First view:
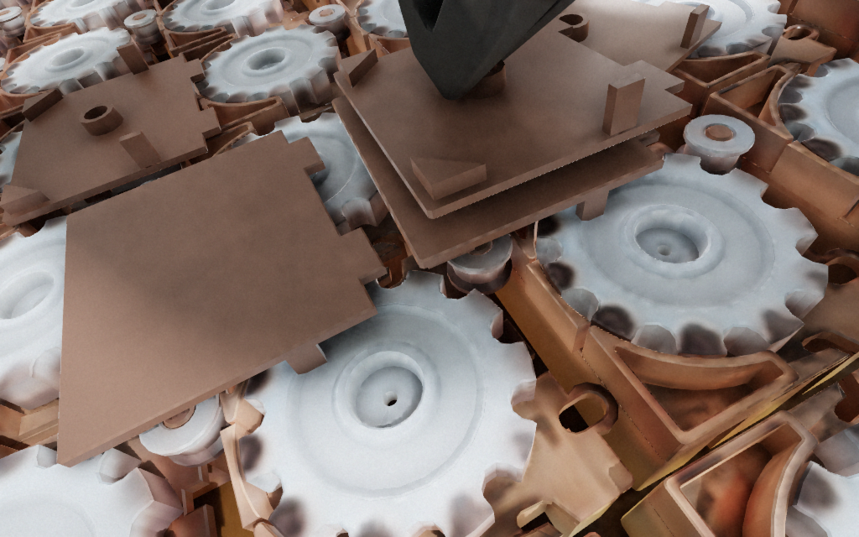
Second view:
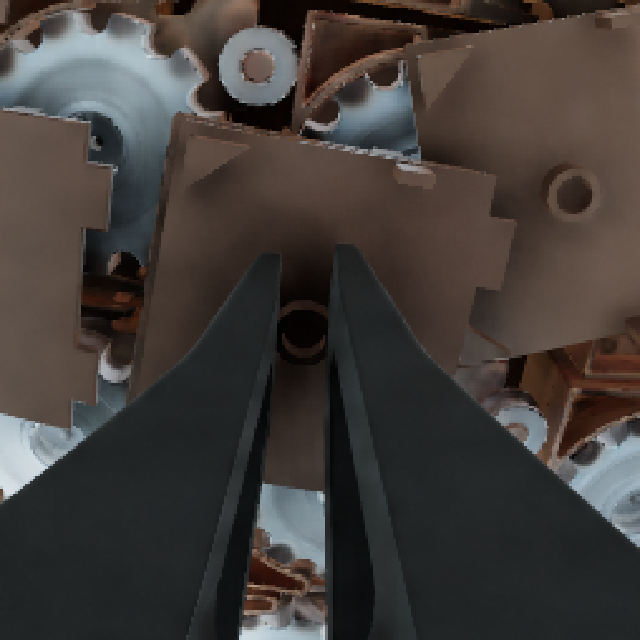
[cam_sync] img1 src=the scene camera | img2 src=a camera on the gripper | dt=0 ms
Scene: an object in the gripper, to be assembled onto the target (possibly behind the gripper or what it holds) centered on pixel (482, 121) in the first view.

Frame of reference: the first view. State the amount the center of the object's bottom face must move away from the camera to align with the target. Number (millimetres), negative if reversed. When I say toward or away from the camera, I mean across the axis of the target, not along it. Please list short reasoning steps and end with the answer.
The first view: leading end at (493, 92), target at (482, 121)
The second view: leading end at (319, 328), target at (302, 314)
Let g be the gap along the axis, d the offset away from the first view's camera, and s the offset to the right in the first view
s ≈ 2.3 mm
In the first view it looks 5.4 mm out along the axis: 0.82 g + 0.57 d - 0.01 s = 5.4
In the second view it looks 1.9 mm out along the axis: 0.38 g - 0.77 d + 0.51 s = 1.9
Solving: g = 5.4 mm, d = 1.7 mm
Answer: -1.7
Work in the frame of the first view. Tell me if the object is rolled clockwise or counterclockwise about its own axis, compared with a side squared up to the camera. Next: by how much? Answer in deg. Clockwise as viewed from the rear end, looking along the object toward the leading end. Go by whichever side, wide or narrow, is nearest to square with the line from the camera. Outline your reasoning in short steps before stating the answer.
Across its leading end, its midline runs from (372, 136) to (603, 51)
Square to the camera, that would run from (367, 106) to (630, 76)
So it's rolled about 27° counterclockwise
Answer: 27° counterclockwise
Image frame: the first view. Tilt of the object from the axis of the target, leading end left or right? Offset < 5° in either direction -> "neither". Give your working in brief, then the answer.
Leading end at (493, 92)
10 mm back along its center line: (490, 41)
If it were straight, that would be at (491, 42)
The difference has a component of 1.2 px left
At about 5.47 px/mm, that's 1.2 / 5.47 = 0.2 mm
Its rear end leans asin(0.2 / 10) = 1° that way, so its leading end points right
Answer: neither
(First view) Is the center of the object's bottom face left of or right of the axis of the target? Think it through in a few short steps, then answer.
Leading end at (493, 92), target at (482, 121)
Gap along the axis ≈ 5.5 mm
Pushed straight on, it lands at (493, 115)
Its miss has a component of 11.3 px right
Scale that way ≈ 4.79 px/mm
Offset = 11.3 / 4.79 = 2.4 mm
Answer: Right
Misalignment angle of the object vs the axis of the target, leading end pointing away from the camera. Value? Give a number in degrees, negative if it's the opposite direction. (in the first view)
-4
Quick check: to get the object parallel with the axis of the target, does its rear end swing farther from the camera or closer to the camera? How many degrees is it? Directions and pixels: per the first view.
4° closer
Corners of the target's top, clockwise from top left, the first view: (328, 99), (523, 30), (688, 150), (418, 265)
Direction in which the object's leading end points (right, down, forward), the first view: [0.15, 0.66, 0.74]
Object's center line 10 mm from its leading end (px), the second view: (320, 350)
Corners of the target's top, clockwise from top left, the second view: (171, 110), (503, 175), (418, 482), (120, 425)
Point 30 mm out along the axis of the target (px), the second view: (294, 400)
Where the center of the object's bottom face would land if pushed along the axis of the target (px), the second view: (320, 315)
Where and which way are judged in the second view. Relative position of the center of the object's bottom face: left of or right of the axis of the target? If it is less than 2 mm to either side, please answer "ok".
Right
